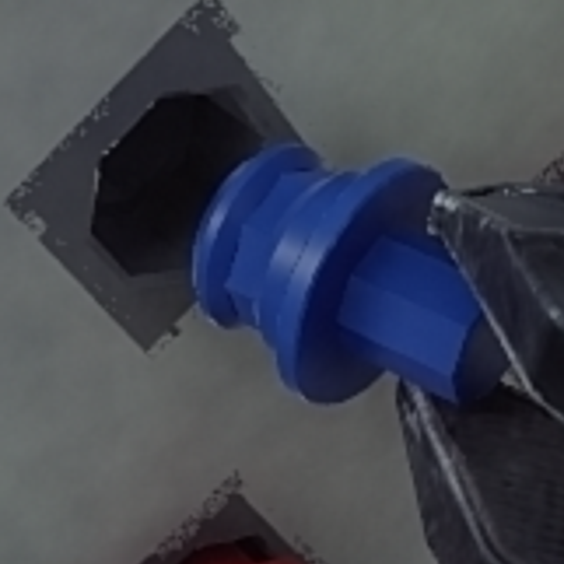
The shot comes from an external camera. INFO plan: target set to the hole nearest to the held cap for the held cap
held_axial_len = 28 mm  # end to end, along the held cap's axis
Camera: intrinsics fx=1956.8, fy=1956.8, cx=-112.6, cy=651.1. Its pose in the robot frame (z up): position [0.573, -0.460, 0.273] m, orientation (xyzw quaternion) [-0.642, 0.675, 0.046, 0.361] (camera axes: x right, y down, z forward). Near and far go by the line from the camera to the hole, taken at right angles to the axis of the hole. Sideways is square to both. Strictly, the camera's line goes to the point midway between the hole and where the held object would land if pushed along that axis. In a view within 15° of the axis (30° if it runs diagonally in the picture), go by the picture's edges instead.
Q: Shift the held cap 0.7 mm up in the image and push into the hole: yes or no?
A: No. That move goes the wrong way. Tilt the held cap's tail end 12° down in the image and 15° toward the camera, pivoting on its leading end. Shift the held cap 0.7 mm down in the image. Then push it straight in.
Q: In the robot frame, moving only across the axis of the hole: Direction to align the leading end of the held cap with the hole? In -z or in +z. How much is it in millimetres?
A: 0.4 mm -z
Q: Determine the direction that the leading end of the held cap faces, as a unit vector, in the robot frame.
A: [0.61, 0.78, 0.16]
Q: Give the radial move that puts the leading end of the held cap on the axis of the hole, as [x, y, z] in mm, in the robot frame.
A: [-0.4, 0.5, -0.4]
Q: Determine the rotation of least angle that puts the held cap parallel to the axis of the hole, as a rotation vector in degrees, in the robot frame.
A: [-8, 9, -14]
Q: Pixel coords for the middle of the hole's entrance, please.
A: (180, 189)
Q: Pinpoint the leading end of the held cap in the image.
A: (242, 228)
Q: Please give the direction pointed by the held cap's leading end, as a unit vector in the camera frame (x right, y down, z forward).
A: [-0.68, -0.48, 0.55]
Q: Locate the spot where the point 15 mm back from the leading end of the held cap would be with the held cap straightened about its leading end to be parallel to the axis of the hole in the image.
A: (332, 300)
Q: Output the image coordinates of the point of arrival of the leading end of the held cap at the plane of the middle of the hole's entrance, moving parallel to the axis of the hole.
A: (183, 181)
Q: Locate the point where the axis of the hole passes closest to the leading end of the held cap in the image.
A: (239, 236)
